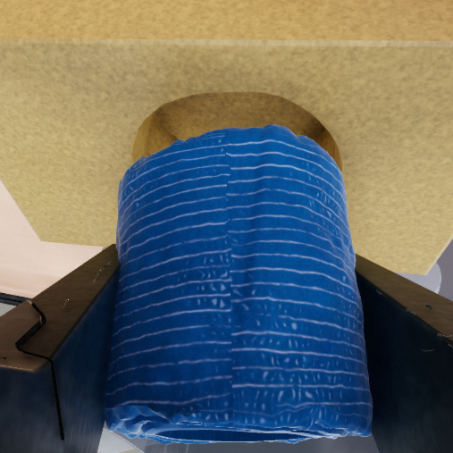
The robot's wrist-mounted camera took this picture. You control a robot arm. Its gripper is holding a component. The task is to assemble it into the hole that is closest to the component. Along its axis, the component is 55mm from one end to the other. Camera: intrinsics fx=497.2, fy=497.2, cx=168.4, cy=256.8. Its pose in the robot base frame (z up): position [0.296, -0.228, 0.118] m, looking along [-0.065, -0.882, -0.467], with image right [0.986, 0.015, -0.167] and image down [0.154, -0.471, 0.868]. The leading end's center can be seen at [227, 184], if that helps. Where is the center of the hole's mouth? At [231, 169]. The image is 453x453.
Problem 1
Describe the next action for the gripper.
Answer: Tilt the component's back end 8° to the left and 6° toward the viewer, pivoting on its leading end. Shift the component 0.6 mm to the right and 6.1 mm away from the viewer. Then slide it straight in.
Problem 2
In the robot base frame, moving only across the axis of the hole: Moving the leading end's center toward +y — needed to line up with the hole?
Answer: No
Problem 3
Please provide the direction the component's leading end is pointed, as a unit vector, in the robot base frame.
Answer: [-0.14, 0.09, -0.99]
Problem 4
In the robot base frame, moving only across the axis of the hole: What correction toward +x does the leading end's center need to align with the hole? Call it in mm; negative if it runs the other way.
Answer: 0.8
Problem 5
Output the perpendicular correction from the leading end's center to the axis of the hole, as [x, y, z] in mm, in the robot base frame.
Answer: [0.8, -6.1, 0.0]
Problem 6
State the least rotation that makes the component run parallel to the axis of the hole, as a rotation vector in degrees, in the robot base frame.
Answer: [-5, -8, 0]
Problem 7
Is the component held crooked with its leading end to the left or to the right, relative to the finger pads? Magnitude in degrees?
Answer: 0°
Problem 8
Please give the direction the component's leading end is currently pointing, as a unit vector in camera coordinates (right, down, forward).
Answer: [0.03, -0.92, 0.39]
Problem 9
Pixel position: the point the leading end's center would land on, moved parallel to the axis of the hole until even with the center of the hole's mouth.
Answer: [231, 153]
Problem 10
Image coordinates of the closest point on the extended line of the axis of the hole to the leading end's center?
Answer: [227, 199]
